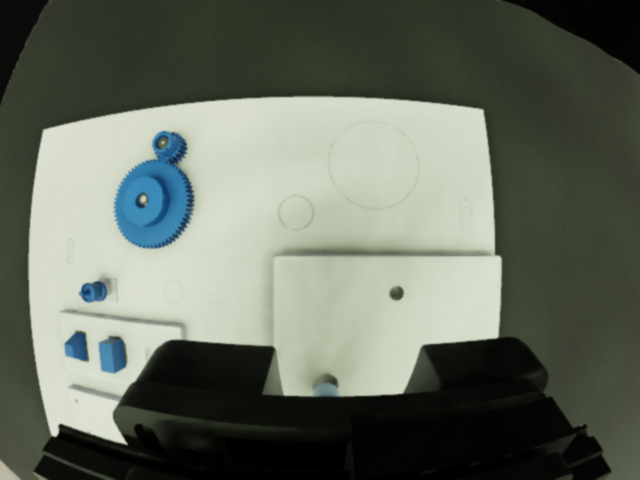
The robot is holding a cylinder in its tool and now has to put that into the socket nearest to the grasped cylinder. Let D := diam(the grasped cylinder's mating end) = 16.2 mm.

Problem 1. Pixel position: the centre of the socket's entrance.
[325, 385]

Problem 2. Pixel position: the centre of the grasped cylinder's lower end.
[325, 395]

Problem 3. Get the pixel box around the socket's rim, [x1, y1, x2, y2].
[311, 373, 338, 397]

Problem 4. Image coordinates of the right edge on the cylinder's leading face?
[339, 394]

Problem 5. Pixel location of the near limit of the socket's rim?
[324, 373]

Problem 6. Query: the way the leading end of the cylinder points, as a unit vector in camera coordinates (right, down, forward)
[0.00, 0.19, 0.98]
